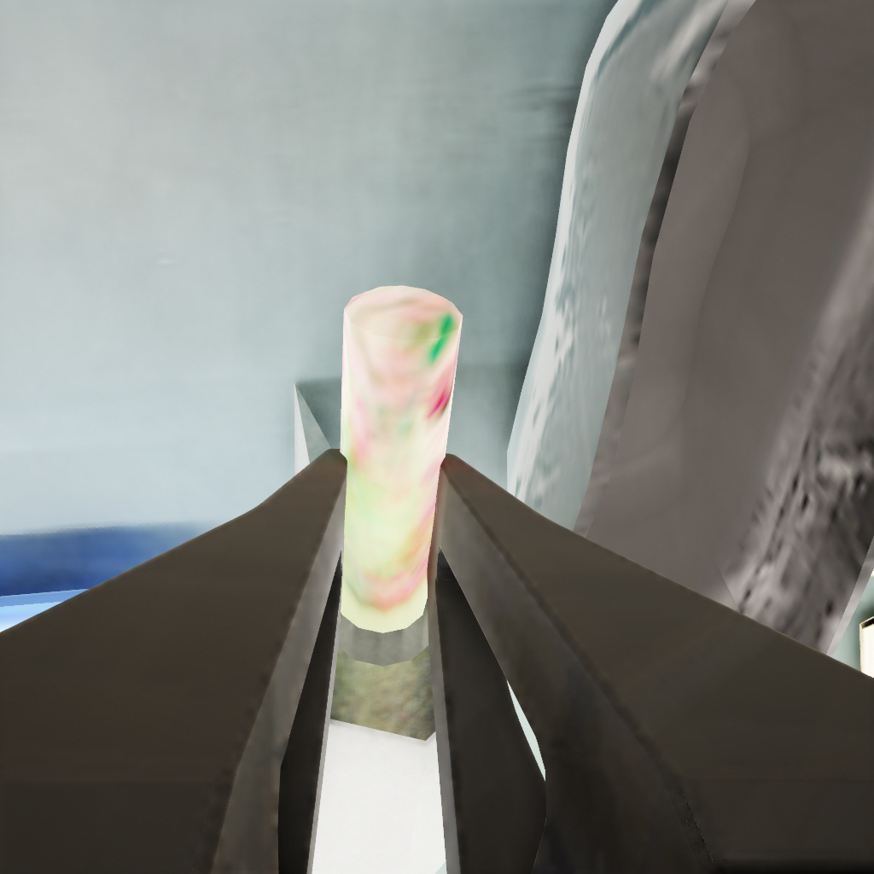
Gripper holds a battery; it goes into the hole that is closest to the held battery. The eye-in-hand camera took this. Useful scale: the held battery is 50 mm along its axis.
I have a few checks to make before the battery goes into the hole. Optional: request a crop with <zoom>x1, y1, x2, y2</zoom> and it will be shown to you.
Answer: <zoom>190, 280, 660, 750</zoom>
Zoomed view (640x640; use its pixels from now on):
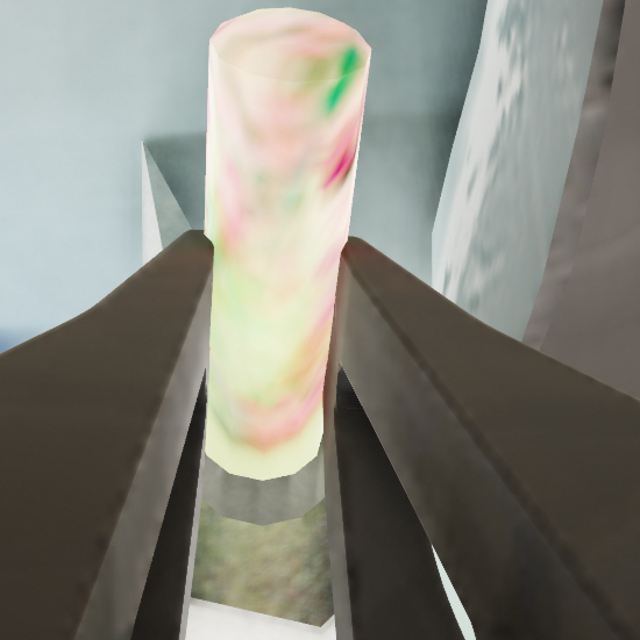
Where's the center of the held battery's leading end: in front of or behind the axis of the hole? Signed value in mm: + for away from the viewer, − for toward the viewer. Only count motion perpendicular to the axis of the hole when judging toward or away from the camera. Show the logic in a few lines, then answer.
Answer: Leading end at (260, 437), hole at (261, 464)
Gap along the axis ≈ 1.1 mm
Pushed straight in, it lands at (260, 444)
Its miss has a component of 20.3 px away from the viewer
Scale that way ≈ 6.77 px/mm
Offset = 20.3 / 6.77 = 3.0 mm
=> +3.0
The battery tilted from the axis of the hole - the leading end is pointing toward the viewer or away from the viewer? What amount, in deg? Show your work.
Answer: If it were straight, the battery would be seen about 43° from end-on
It's seen about 43° from end-on
Its back end leans 43 - 43 = 0°
=> 0°
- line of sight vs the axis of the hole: 41°
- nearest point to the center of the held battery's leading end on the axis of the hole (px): (262, 458)
